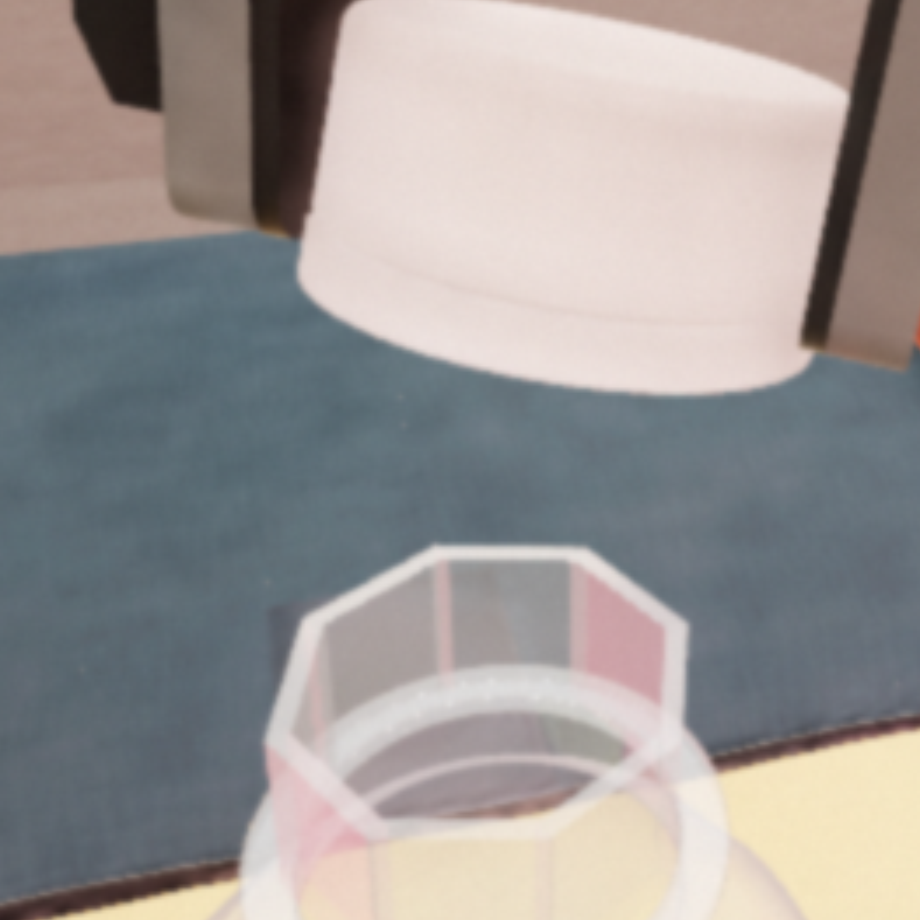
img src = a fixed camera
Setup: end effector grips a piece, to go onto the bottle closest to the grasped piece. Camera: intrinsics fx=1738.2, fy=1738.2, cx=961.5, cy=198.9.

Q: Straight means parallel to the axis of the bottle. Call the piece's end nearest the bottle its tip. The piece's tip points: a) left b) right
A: a
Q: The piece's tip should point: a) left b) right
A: b
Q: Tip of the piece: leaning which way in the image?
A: Left
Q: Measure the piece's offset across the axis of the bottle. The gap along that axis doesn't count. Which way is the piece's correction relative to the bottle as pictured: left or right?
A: Left
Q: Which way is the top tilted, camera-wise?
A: Away from the camera.
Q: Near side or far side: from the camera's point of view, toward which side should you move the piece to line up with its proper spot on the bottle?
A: Near side
